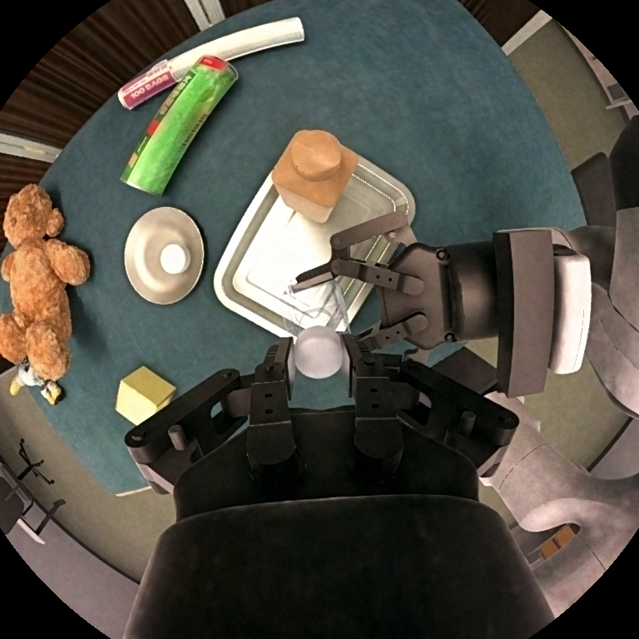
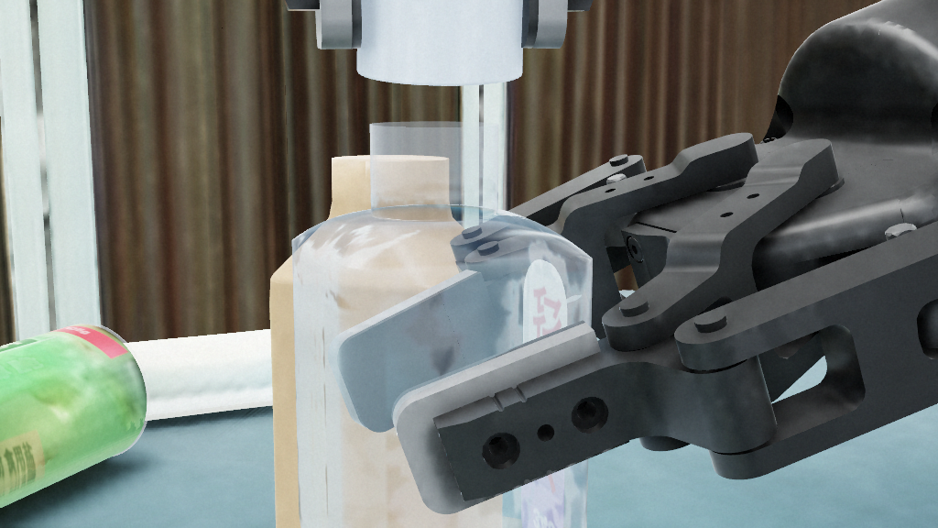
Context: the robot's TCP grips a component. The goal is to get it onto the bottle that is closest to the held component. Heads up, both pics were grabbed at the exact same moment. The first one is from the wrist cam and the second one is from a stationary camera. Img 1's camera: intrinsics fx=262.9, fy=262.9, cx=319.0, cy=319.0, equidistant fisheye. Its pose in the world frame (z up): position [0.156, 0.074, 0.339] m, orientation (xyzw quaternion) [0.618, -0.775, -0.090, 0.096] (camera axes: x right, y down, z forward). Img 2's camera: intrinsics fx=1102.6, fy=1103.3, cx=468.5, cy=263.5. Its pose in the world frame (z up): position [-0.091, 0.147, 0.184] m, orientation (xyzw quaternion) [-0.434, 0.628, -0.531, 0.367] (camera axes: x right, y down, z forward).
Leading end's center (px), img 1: [318, 346]
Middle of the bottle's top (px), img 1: [316, 322]
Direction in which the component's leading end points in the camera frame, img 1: [-0.04, -0.40, 0.92]
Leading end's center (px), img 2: [439, 73]
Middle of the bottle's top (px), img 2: [433, 211]
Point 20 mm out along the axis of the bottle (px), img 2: [433, 104]
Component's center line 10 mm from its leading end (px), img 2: [440, 16]
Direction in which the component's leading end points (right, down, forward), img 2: [-0.02, 0.95, 0.31]
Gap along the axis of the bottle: 25.7 mm
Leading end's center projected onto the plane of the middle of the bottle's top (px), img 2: [440, 216]
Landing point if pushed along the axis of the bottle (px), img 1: [316, 333]
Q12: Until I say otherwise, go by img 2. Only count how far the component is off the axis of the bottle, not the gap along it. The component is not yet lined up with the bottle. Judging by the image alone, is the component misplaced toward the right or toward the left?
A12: Toward the right
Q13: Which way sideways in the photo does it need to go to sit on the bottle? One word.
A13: left
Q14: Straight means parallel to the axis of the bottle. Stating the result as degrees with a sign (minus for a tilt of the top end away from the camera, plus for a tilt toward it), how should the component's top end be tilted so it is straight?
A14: -9°
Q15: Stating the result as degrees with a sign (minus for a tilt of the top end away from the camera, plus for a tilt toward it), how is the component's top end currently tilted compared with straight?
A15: +9°
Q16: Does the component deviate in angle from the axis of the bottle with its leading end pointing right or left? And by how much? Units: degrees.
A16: 1° left
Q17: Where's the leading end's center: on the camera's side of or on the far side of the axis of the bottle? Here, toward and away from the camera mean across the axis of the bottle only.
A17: Camera's side
